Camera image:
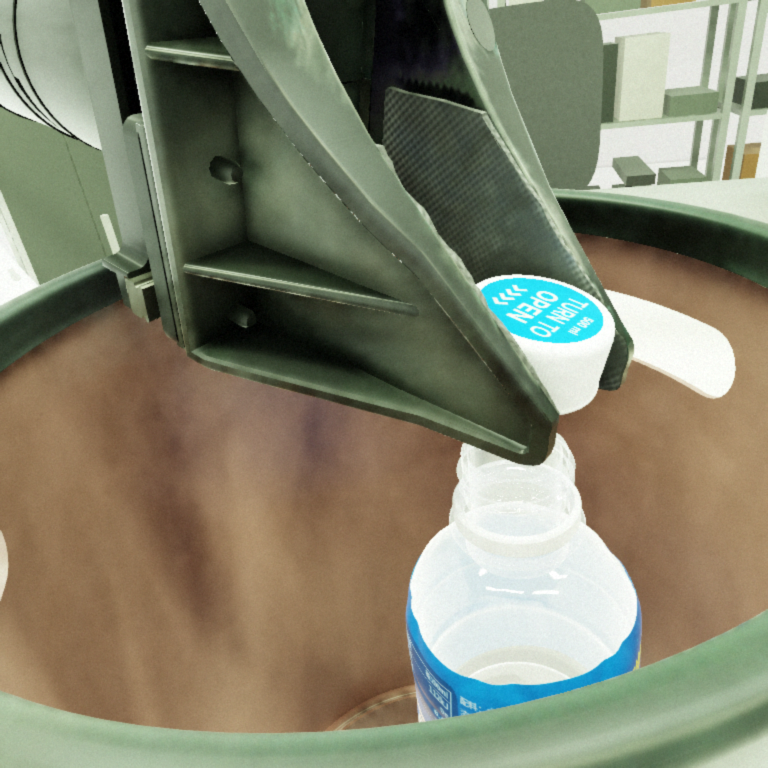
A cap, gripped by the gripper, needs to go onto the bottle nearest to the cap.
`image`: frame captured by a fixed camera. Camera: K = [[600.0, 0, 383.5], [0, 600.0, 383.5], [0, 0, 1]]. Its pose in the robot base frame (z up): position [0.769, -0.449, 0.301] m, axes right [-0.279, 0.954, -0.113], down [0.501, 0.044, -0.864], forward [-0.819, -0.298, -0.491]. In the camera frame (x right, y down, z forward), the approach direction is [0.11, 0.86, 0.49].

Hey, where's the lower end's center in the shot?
(523, 368)
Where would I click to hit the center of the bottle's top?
(514, 449)
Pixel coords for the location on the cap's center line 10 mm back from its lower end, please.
(533, 328)
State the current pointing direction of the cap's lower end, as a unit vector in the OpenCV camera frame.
[-0.07, 0.79, 0.61]
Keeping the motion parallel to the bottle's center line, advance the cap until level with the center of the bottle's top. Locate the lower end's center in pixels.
(523, 451)
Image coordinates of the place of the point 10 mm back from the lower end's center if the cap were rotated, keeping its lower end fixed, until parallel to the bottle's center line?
(523, 325)
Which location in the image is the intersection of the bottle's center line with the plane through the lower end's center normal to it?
(513, 366)
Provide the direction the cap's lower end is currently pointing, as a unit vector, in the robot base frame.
[-0.08, -0.22, -0.97]
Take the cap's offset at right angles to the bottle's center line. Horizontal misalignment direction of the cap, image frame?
right
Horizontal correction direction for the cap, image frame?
left
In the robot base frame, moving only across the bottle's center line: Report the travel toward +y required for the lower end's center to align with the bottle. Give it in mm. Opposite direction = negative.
-2.1
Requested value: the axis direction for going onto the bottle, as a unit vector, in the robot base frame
[0.00, 0.00, -1.00]
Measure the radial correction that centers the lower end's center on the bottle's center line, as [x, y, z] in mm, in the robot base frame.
[-0.7, -2.1, 0.0]
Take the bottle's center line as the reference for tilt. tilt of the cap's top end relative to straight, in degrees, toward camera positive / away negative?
+6.2°
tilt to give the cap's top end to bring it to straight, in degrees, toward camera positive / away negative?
-6.2°
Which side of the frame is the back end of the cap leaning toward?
Right
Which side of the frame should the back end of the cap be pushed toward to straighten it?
Left
